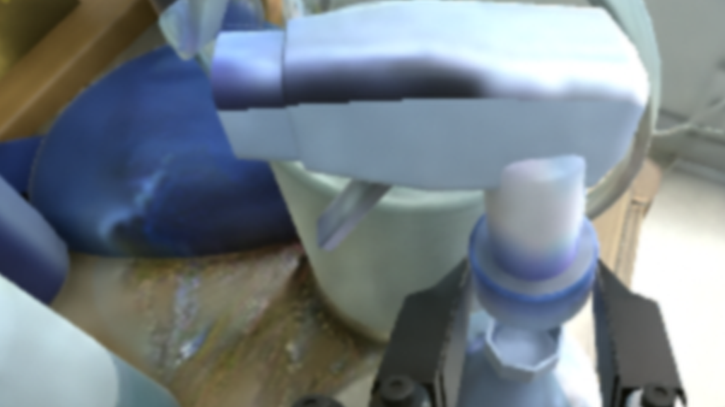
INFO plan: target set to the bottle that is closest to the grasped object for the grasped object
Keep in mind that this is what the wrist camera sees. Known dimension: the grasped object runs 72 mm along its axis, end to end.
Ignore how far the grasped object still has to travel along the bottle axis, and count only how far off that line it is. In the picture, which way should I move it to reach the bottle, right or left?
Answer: right
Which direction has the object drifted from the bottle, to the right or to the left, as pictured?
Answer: It has drifted to the left.
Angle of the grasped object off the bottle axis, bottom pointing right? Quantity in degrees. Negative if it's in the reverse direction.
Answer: +7
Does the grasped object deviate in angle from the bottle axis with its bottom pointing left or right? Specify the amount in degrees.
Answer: 7° right
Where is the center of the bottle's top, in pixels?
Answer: (526, 333)
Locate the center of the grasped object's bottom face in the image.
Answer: (532, 277)
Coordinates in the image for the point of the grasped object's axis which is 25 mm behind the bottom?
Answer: (534, 220)
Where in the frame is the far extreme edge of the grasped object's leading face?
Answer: (546, 230)
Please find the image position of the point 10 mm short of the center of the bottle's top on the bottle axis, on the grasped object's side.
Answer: (530, 320)
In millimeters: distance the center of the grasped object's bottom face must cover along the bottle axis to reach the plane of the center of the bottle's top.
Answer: 36.6 mm
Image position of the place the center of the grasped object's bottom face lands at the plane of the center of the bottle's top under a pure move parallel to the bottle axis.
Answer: (518, 332)
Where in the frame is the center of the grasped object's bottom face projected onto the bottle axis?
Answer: (542, 278)
